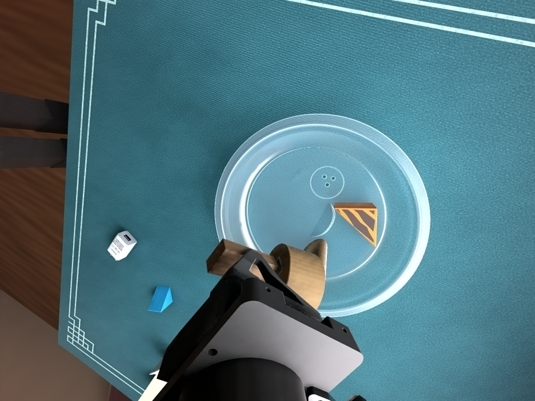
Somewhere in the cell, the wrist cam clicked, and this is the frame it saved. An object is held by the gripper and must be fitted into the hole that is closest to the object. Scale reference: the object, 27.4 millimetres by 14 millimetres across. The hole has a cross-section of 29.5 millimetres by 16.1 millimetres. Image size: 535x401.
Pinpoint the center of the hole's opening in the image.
[273, 274]
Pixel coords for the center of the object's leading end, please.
[267, 271]
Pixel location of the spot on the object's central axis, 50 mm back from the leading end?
[224, 258]
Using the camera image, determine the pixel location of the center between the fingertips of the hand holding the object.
[245, 264]
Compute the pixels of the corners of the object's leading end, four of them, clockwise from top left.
[273, 256], [278, 266], [261, 286], [257, 275]
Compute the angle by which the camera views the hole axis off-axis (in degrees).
66°
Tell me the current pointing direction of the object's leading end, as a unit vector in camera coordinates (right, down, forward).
[0.73, 0.40, 0.54]
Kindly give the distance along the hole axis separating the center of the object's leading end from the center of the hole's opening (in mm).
6.8 mm
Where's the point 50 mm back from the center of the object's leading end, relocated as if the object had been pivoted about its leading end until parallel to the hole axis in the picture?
[218, 257]
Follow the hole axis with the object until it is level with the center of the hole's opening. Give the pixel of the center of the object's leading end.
[273, 272]
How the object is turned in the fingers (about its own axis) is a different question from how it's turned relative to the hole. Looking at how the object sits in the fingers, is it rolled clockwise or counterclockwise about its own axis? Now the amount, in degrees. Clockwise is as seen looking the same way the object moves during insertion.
0°
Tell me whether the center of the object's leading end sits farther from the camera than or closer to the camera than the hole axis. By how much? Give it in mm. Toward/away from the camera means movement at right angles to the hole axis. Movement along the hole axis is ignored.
Can't tell exactly from this view: probably between 2.0 mm closer and 8.0 mm farther. I'd look again from closer, or from another side.
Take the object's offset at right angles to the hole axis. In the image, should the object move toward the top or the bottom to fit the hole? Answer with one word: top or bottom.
bottom
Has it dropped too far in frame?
No
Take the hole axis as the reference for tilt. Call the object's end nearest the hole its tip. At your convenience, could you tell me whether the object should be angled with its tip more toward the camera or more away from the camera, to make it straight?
Toward
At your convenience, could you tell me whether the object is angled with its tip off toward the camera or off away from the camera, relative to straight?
Away
